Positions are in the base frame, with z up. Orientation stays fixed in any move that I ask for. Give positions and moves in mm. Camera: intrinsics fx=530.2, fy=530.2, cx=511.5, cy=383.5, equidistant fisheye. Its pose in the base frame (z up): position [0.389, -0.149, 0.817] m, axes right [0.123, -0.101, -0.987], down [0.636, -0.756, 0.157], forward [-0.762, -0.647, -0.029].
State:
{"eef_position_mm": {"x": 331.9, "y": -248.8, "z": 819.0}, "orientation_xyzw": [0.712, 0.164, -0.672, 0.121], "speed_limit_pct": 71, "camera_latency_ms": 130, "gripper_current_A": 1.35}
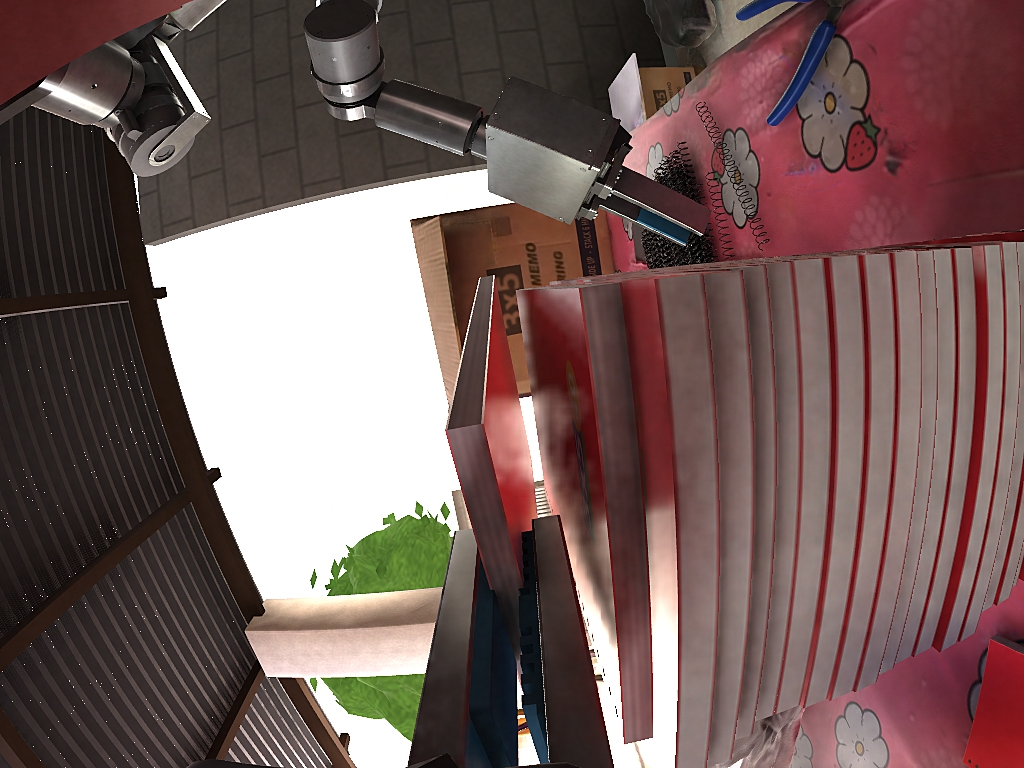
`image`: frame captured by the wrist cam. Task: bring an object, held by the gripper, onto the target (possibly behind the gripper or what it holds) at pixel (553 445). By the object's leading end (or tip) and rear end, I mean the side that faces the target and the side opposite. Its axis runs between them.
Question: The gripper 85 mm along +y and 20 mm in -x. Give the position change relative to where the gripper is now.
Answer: {"x": -20.0, "y": 85.0, "z": 0.0}

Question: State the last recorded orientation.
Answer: [0.712, 0.164, -0.672, 0.121]
